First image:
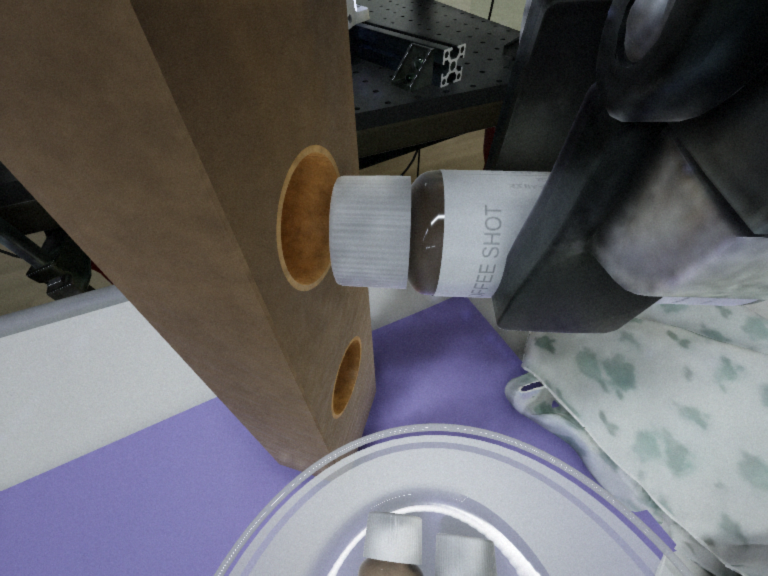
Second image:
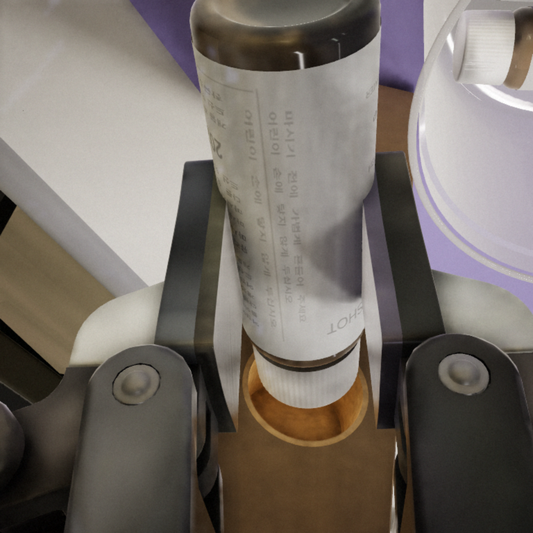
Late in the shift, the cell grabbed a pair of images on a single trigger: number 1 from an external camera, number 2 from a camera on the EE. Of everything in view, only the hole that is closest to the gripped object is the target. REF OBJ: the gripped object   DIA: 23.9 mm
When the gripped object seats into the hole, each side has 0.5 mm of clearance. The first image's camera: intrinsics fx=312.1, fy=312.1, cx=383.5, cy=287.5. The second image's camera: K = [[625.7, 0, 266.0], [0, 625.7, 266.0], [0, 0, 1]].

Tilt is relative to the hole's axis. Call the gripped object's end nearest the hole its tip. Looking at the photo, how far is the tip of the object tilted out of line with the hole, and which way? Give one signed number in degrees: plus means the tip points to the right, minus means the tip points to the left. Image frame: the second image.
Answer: 13.5°
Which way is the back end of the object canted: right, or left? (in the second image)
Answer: It's canted left.
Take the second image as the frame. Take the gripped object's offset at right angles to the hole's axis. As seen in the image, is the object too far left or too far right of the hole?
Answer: Too far left
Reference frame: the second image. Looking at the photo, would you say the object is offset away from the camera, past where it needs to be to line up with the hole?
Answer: Yes
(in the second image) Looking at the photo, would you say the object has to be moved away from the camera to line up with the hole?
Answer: No
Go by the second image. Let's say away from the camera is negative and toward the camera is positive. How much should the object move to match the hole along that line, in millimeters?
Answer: +2.1 mm
